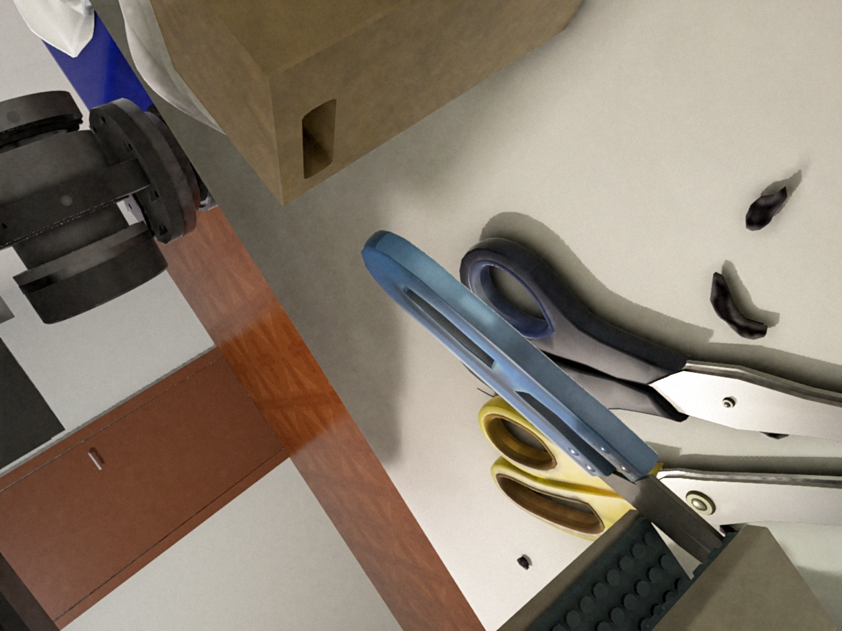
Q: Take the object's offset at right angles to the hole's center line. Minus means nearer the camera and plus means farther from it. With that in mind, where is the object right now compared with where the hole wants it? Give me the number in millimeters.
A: +3.2 mm
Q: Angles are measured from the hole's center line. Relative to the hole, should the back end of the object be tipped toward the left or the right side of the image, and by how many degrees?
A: Toward the left side, 9.9 degrees
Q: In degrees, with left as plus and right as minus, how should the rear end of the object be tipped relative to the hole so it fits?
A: +9.9°
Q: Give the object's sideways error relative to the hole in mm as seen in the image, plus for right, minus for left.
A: -5.0 mm
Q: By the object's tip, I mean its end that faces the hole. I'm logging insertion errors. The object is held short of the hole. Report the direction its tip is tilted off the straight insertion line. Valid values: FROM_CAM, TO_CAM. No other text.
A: TO_CAM
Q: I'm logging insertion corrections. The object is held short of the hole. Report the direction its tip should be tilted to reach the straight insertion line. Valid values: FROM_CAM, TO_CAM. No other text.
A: FROM_CAM
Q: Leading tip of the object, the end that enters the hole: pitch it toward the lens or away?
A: Away
